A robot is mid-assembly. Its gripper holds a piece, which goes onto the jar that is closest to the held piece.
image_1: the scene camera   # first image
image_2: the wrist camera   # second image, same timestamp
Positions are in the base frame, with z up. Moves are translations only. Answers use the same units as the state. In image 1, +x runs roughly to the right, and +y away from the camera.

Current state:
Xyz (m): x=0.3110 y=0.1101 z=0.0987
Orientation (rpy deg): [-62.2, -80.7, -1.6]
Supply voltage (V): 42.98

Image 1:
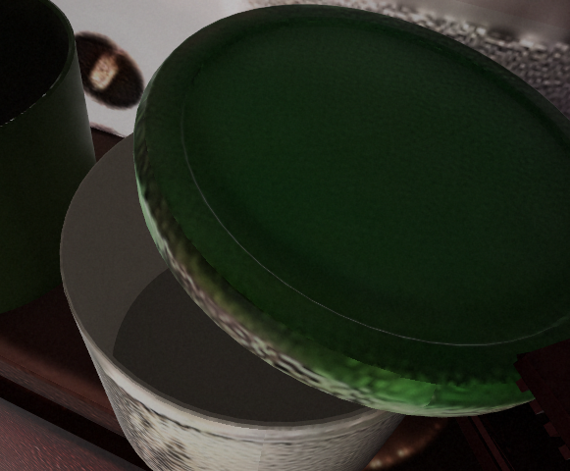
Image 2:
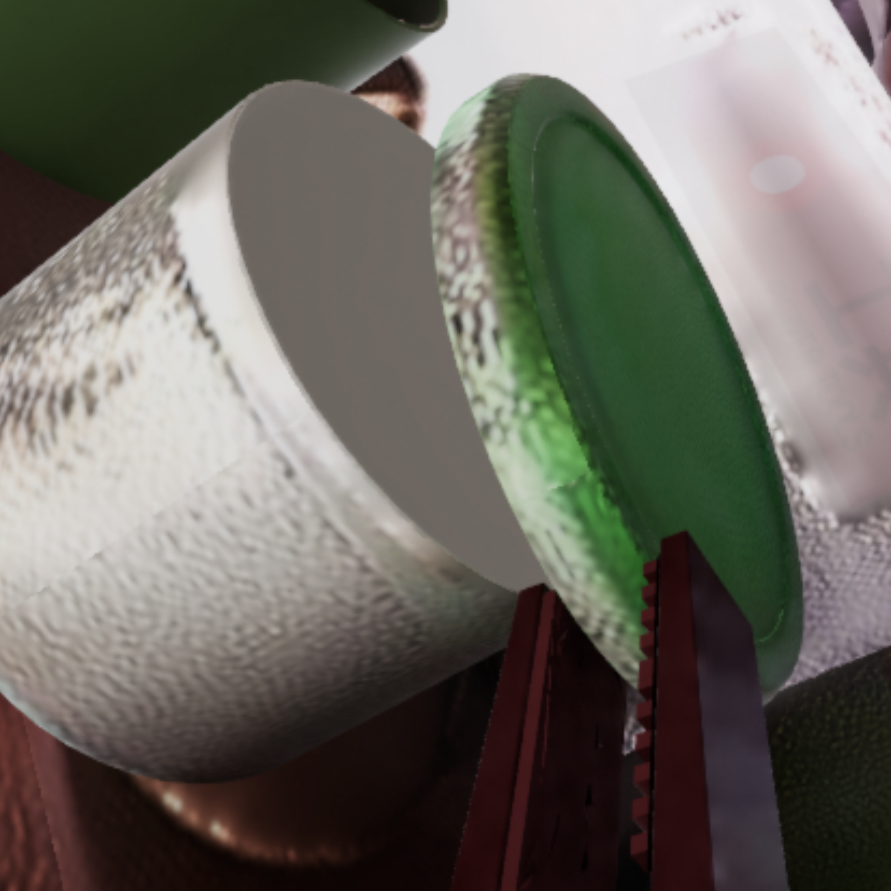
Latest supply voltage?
42.98 V
